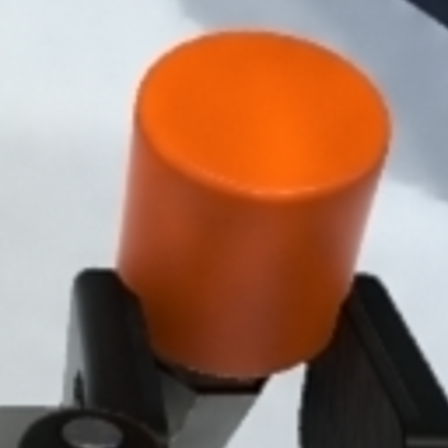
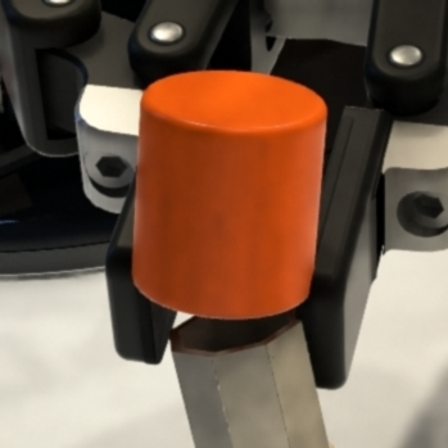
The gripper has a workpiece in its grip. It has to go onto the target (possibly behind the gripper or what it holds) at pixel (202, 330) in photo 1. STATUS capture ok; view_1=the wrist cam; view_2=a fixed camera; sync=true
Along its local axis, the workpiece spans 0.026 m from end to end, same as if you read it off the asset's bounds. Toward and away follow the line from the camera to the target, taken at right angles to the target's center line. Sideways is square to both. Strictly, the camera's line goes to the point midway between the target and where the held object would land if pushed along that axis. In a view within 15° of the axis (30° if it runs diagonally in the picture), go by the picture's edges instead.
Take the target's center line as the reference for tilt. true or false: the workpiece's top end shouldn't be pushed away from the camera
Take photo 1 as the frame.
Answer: false
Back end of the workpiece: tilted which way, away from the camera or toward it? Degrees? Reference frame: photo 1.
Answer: Toward the camera, 9°
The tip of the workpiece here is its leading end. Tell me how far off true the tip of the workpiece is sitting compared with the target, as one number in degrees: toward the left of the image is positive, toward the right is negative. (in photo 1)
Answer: -13°
